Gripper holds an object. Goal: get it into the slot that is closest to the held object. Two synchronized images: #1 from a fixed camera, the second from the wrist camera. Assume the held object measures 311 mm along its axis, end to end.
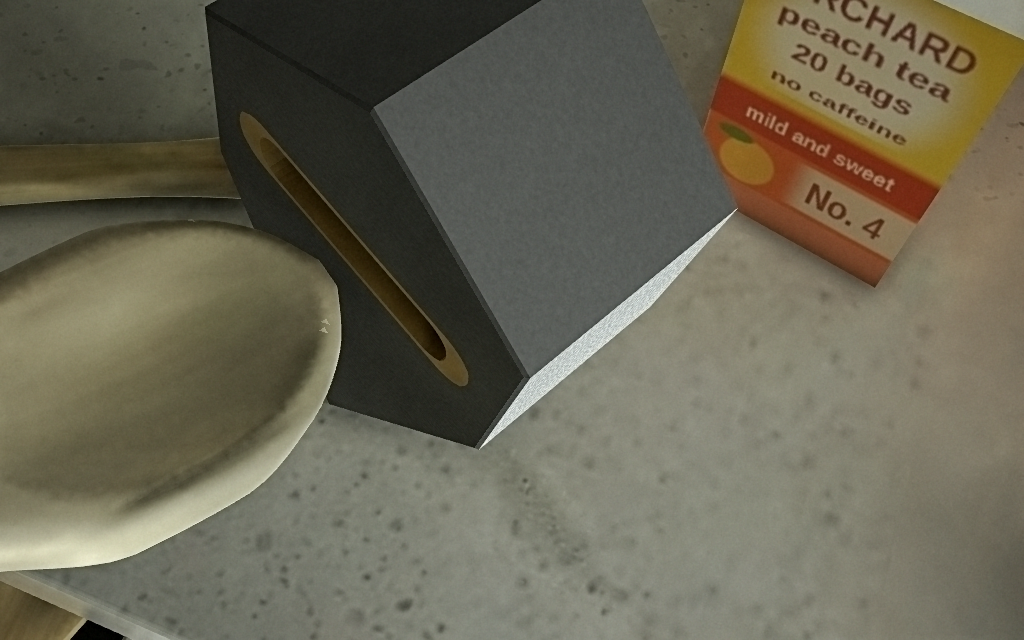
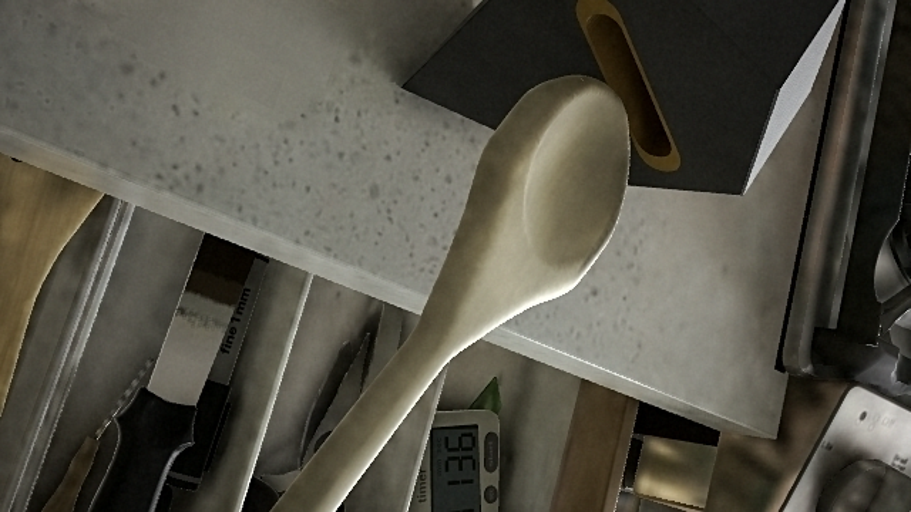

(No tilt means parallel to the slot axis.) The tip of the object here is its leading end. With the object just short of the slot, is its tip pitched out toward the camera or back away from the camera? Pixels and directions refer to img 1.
Back away from the camera
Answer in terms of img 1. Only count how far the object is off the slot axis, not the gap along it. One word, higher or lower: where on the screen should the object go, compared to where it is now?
higher
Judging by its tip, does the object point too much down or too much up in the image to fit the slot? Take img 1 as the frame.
down
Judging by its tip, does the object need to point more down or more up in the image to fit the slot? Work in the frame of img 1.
up
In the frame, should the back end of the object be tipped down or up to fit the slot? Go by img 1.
down
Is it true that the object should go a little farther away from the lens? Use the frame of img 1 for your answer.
No
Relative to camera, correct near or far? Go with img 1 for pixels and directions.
Near
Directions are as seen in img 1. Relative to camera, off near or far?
Far
